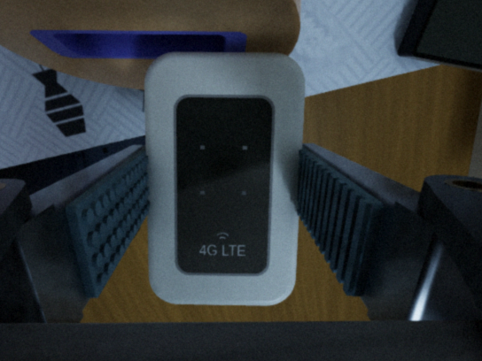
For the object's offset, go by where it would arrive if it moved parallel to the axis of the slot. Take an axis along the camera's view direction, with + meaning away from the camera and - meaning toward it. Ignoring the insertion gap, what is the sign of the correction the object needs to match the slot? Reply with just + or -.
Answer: +
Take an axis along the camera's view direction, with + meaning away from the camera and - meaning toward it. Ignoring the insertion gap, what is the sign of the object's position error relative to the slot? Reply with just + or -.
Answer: -
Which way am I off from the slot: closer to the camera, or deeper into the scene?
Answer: Closer to the camera.
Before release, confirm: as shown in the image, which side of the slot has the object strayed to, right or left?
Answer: Right
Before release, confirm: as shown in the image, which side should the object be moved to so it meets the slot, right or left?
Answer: Left
